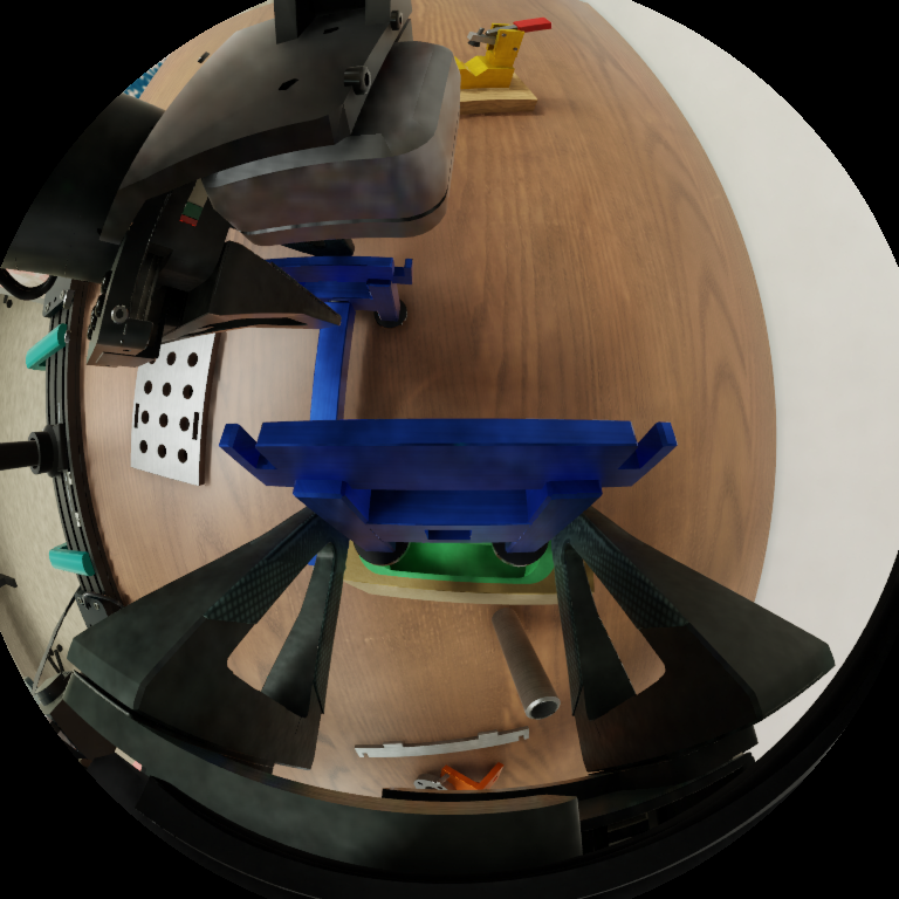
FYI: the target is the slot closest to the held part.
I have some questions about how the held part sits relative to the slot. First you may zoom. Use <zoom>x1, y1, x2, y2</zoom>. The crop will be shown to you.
<zoom>280, 310, 610, 640</zoom>
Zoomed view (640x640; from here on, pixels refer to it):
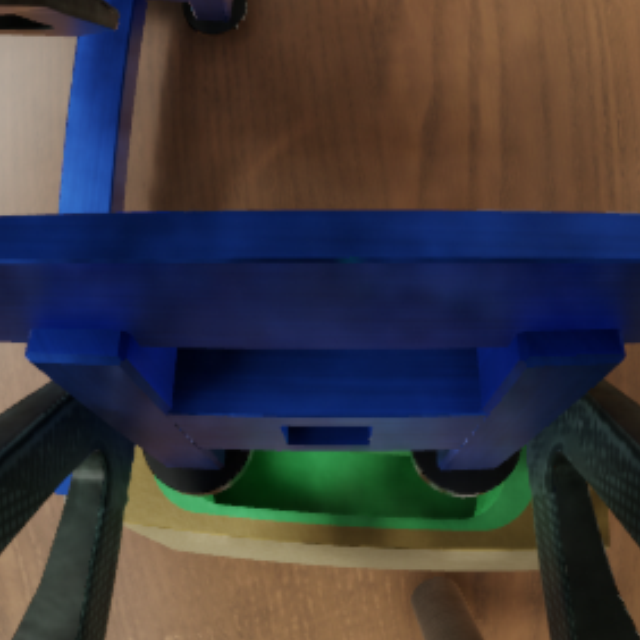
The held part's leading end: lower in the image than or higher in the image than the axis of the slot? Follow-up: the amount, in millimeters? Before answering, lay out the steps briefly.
Leading end at (331,444), slot at (343,462)
Gap along the axis ≈ 25.9 mm
Pushed straight in, it lands at (334,474)
Its miss has a component of 11.9 px down in the image
Scale that way ≈ 4.12 px/mm
Offset = 11.9 / 4.12 = 2.9 mm
Final answer: 2.9 mm lower
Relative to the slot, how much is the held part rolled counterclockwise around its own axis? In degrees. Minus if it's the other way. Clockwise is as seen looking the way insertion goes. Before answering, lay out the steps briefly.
Across its leading end, its midline runs from (146,439) to (516,440)
Matched to the slot, that would run from (148,428) to (517,452)
So it's rolled about 4° counterclockwise
Final answer: 4
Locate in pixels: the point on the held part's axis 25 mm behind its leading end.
(328,412)
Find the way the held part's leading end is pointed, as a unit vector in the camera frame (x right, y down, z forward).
[0.02, 0.46, 0.89]
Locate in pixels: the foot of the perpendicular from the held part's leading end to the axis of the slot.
(341,430)
